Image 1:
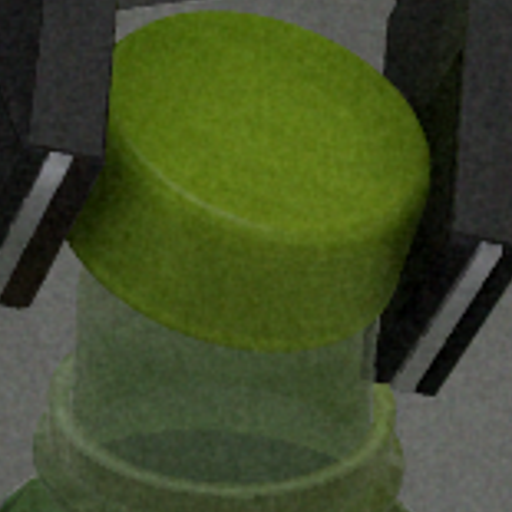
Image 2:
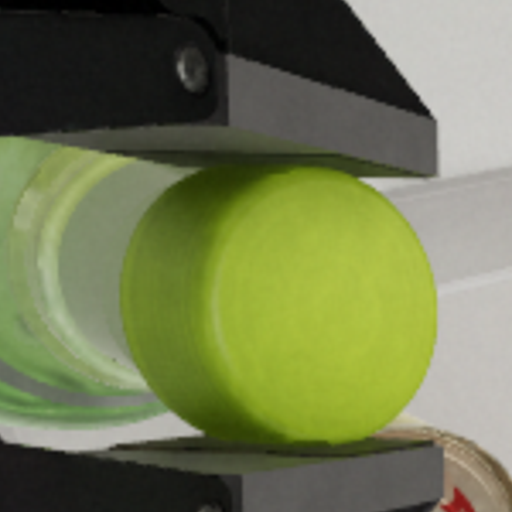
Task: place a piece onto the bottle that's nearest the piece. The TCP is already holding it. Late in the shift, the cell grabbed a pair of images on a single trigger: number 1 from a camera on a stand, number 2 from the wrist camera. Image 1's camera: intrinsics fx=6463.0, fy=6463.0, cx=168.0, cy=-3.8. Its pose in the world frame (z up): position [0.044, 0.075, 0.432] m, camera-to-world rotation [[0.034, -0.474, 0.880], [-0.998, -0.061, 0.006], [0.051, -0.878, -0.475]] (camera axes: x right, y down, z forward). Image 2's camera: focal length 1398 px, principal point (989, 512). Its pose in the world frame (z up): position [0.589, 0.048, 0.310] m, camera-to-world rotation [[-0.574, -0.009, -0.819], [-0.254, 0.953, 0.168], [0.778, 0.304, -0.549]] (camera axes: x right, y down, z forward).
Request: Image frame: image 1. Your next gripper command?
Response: Swing the piece's rear end 13° to the left and 10° further from the camera, pivoting on its leading end. Shift the piece 0.0005 m to the right. Then slide it straight on.
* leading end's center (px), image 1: (226, 227)
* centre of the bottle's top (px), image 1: (228, 294)
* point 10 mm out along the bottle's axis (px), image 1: (235, 191)
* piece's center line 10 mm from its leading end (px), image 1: (259, 139)
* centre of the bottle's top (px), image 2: (228, 288)
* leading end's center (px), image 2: (256, 306)
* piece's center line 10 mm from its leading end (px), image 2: (320, 308)
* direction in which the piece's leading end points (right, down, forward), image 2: [-0.90, -0.08, 0.43]
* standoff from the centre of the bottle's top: 0.0065 m
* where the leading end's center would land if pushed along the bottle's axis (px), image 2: (227, 293)
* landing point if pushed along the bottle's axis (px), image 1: (222, 294)
